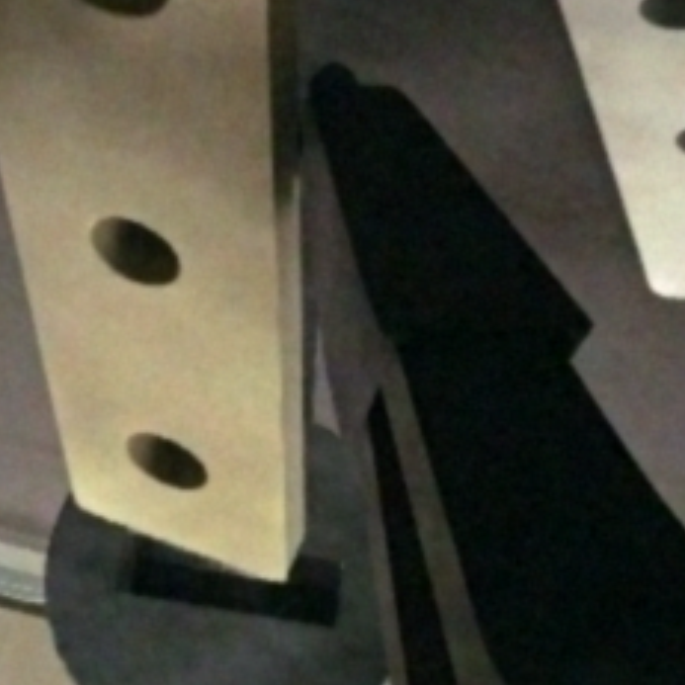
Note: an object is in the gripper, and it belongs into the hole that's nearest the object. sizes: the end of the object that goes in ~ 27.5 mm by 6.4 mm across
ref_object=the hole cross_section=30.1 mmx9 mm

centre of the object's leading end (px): [190, 526]
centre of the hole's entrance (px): [228, 576]
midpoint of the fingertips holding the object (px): [129, 113]
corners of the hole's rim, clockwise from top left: [125, 526], [343, 561], [334, 627], [113, 591]
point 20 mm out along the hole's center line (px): [223, 538]
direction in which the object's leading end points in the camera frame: [0.08, 0.65, 0.76]

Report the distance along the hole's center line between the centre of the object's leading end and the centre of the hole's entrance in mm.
Can't tell exactly from nearly end-on: about 15 to 39 mm. A look from the side would settle it.
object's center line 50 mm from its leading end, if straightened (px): [162, 386]
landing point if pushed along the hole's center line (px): [201, 582]

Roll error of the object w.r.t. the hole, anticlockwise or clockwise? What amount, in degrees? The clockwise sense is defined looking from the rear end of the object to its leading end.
clockwise, 13°

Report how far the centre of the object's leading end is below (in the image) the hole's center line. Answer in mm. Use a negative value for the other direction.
+0.7

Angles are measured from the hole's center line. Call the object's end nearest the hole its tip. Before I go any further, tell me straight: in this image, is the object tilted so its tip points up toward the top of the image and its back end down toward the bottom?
No

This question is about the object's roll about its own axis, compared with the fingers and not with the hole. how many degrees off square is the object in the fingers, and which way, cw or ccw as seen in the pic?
25° cw

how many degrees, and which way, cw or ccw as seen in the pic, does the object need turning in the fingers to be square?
25° ccw
